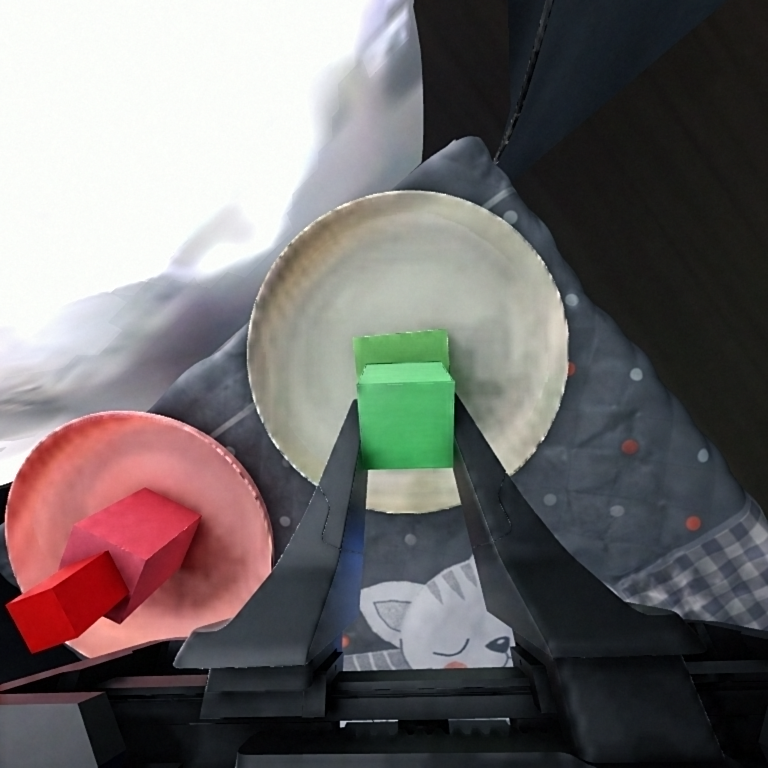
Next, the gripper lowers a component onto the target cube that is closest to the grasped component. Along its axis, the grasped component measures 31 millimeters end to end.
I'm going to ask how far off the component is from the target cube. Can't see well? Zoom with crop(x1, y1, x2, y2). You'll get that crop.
crop(320, 300, 500, 480)
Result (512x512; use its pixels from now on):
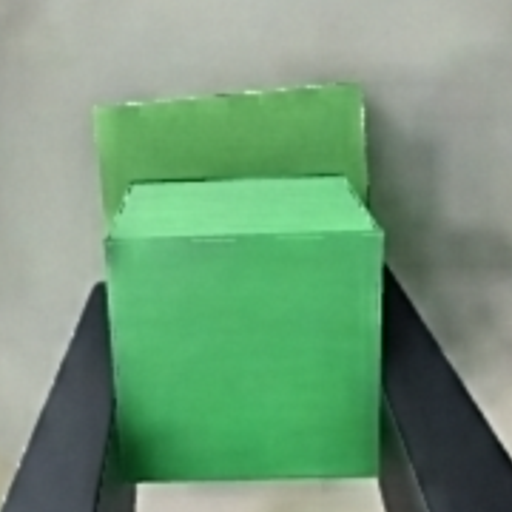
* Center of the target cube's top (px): (237, 227)
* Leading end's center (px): (239, 277)
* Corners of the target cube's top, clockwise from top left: (92, 106), (362, 81), (379, 348), (118, 366)
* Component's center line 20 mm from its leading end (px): (243, 327)
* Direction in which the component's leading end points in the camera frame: [0.03, -0.27, 0.96]
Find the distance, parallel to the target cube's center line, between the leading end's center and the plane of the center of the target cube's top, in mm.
Can't tell exactly from nearly end-on: probably 22 to 39 mm. A side view would help.
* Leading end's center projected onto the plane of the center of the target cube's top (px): (238, 250)
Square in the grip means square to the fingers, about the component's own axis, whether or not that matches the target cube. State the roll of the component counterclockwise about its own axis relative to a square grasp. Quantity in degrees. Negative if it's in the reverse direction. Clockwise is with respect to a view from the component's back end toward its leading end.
-3.1
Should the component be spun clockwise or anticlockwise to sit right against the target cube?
anticlockwise
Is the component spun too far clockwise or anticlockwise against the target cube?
clockwise
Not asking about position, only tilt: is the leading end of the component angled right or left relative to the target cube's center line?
Left
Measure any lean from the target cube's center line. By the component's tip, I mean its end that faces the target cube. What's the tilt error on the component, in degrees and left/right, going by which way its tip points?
1.7° left
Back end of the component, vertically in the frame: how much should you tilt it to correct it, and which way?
9.7°, up
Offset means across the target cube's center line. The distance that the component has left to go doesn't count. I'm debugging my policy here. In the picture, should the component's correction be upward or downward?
Upward
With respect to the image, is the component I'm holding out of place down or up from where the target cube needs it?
down
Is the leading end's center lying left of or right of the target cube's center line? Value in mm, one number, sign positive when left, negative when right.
-0.4
